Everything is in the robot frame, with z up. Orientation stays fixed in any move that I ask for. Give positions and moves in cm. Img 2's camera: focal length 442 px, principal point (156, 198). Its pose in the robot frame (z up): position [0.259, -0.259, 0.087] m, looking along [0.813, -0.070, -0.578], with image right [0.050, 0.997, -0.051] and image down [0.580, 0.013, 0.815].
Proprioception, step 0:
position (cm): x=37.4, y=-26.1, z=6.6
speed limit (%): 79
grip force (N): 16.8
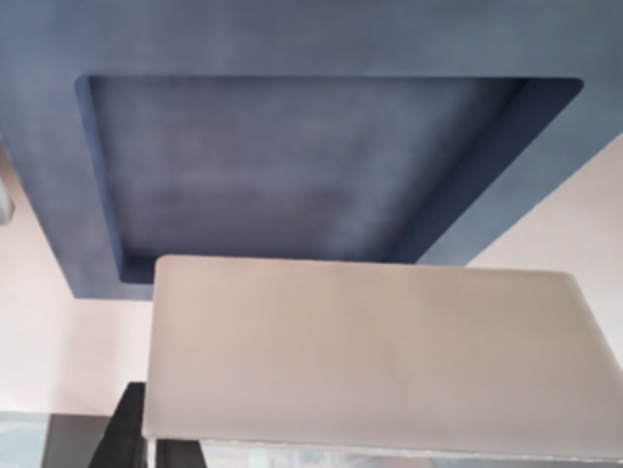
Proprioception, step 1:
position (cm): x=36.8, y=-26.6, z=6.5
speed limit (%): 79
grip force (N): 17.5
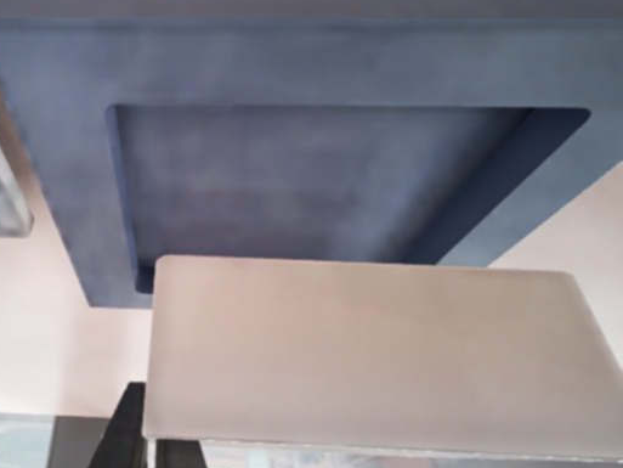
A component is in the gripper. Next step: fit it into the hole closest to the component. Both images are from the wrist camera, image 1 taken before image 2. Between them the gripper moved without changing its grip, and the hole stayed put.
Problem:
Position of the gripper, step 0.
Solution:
x=37.4, y=-26.1, z=6.6
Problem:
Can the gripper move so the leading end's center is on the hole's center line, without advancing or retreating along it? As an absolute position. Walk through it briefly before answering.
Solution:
Now at x=36.8, y=-26.6, z=6.5
Move by x=-2.3, y=-0.7, z=0.0
x: 36.8 - 2.3 = 34.5
y: -26.6 - 0.7 = -27.3
z: 6.5 + 0.0 = 6.5
Answer: x=34.5, y=-27.3, z=6.5
